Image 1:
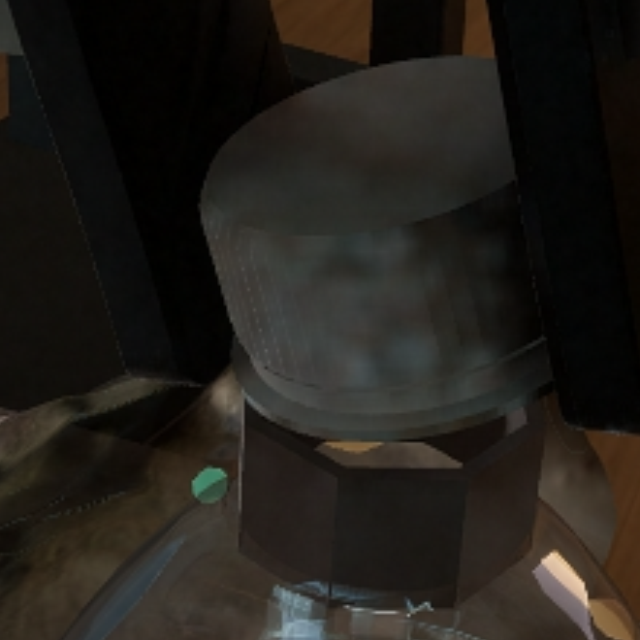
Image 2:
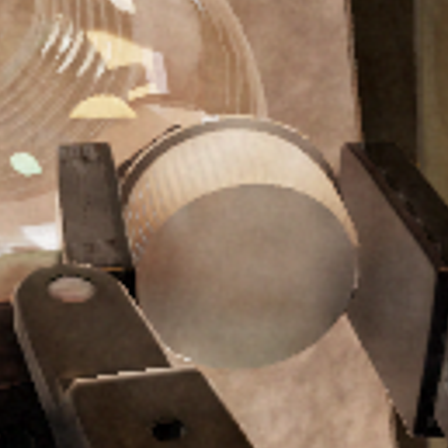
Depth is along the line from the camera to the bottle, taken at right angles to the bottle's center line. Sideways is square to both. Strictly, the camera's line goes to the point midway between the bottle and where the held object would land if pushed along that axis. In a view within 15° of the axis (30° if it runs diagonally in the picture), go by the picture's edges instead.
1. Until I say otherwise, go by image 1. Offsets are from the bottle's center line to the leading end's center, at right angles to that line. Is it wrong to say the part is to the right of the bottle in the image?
No

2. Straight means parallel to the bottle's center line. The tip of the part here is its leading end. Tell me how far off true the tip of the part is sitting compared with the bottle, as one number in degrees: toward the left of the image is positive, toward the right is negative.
-17°

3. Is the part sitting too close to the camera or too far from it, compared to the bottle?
Too close

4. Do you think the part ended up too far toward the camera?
Yes

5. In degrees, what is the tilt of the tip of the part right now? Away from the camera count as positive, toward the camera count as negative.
+2°
